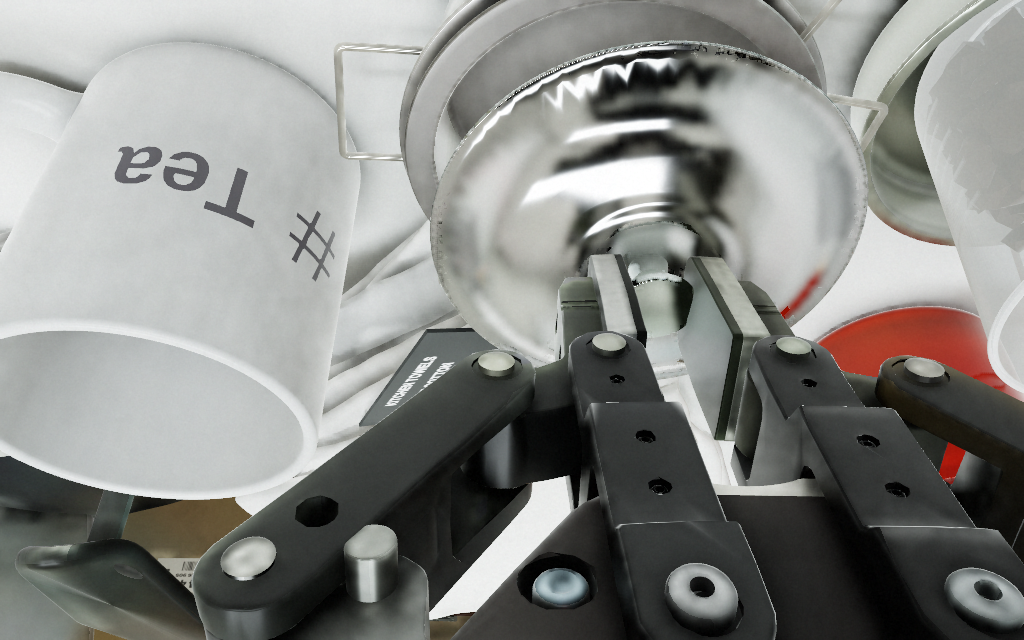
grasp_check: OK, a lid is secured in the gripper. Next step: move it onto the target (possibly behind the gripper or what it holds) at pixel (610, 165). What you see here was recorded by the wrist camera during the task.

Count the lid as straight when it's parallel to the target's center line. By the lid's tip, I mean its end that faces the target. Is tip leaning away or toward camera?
away
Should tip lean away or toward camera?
toward
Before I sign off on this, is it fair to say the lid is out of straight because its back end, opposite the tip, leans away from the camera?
No
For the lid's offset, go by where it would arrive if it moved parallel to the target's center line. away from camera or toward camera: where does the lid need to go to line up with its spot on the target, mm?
toward camera, 4.8 mm
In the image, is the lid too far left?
No
